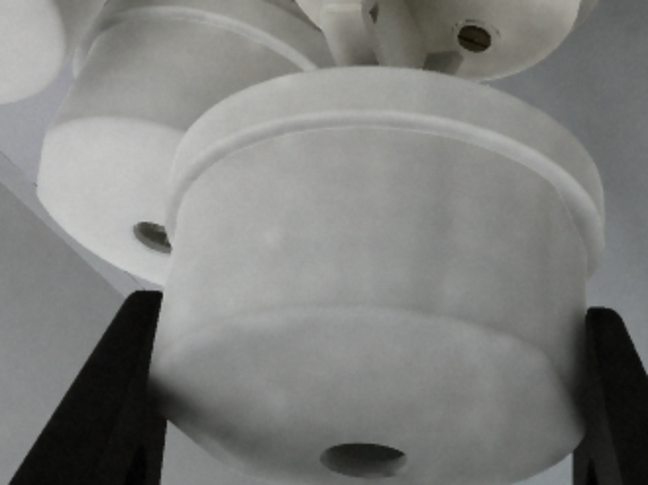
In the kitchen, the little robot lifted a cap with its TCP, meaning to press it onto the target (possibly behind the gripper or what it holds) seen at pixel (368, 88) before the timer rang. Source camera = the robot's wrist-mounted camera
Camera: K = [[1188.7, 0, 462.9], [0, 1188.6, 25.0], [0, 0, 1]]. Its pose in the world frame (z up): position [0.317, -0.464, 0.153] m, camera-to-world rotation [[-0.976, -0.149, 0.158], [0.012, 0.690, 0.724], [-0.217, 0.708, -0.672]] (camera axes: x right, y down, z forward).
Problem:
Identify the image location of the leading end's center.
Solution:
(388, 199)
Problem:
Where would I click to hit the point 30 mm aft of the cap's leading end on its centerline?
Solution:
(366, 449)
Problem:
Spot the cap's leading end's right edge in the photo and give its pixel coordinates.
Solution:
(591, 233)
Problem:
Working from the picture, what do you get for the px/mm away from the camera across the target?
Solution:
4.9
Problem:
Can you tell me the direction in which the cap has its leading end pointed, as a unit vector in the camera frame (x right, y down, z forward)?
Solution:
[0.03, -0.75, 0.66]
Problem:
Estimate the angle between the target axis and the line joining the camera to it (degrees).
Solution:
52.1°
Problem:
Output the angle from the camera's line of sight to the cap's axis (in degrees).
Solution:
57.2°
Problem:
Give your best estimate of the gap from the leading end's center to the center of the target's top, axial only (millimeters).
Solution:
14.2 mm
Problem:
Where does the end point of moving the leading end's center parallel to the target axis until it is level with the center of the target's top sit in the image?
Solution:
(417, 109)
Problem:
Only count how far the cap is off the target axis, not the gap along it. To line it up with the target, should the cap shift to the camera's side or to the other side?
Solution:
the camera's side
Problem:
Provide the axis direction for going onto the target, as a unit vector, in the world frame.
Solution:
[0.00, 0.00, -1.00]
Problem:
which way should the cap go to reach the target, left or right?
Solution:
left
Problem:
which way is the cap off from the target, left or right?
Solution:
right
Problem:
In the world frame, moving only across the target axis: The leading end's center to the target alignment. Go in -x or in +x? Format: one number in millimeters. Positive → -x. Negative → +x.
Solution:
-6.2
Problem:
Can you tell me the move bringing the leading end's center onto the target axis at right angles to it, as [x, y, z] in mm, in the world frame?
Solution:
[6.2, -2.5, 0.0]
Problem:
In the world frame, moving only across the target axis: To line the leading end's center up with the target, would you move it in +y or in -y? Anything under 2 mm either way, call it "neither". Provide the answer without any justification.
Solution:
-y
